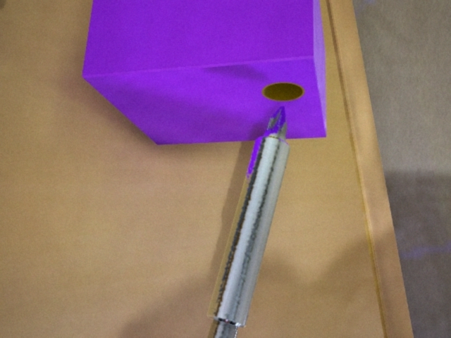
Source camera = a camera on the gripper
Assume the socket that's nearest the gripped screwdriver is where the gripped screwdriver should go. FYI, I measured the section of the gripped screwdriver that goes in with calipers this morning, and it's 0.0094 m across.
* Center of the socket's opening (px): [283, 92]
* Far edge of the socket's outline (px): [282, 100]
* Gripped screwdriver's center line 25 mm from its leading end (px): [260, 192]
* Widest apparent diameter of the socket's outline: 39 px
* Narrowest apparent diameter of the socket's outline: 17 px
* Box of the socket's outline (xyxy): [263, 83, 302, 100]
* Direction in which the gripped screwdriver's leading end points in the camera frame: [0.26, -0.91, 0.33]
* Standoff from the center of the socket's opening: 6.1 mm
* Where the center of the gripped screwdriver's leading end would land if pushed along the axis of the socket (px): [283, 86]
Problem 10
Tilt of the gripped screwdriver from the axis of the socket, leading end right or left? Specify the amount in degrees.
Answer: 12.3 deg right
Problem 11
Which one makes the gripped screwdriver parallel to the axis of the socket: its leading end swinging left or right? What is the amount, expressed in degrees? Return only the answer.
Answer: 12.3 deg left
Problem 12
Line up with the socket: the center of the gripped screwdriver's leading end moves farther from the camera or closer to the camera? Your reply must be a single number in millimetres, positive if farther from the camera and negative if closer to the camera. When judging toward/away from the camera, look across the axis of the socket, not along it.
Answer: +3.4
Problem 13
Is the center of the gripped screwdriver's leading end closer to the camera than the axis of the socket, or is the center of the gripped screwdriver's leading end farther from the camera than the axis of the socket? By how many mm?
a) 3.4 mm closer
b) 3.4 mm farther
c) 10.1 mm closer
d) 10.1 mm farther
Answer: a
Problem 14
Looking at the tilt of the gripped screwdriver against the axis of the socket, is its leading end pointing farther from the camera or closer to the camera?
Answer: Farther
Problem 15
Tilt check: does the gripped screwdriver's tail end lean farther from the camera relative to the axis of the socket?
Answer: No
